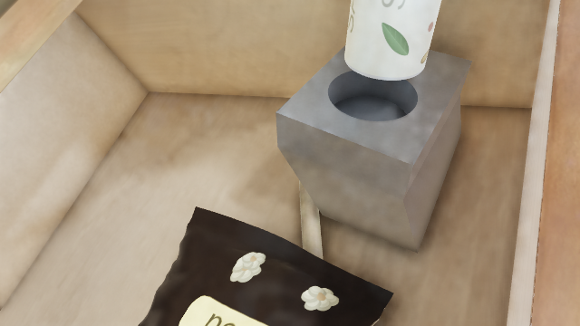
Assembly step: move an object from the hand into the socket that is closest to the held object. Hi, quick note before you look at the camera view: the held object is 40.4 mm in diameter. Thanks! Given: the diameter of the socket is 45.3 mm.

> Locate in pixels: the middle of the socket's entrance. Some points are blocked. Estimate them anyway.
[372, 93]

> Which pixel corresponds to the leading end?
[383, 63]

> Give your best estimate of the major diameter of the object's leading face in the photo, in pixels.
79 px

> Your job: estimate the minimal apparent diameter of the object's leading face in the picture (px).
33 px

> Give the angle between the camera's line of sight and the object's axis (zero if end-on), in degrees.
66°

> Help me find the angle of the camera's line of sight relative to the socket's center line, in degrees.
55°

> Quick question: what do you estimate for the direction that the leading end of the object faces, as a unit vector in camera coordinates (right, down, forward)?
[-0.02, 0.77, 0.63]

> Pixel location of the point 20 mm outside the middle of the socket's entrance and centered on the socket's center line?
[377, 58]

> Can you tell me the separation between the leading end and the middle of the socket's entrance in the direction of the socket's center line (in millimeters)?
10 mm

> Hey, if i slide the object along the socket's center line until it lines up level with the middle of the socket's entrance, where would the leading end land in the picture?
[380, 79]

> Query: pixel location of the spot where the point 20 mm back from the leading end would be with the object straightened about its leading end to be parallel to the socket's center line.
[389, 26]

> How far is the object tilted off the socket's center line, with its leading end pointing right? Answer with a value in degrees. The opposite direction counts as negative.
0

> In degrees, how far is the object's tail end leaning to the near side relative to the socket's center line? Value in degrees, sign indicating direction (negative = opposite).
-7

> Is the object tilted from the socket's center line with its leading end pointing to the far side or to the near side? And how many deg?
Near side, 7°

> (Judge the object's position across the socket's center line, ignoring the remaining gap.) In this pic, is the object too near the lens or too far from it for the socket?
Too far

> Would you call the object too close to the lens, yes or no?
No
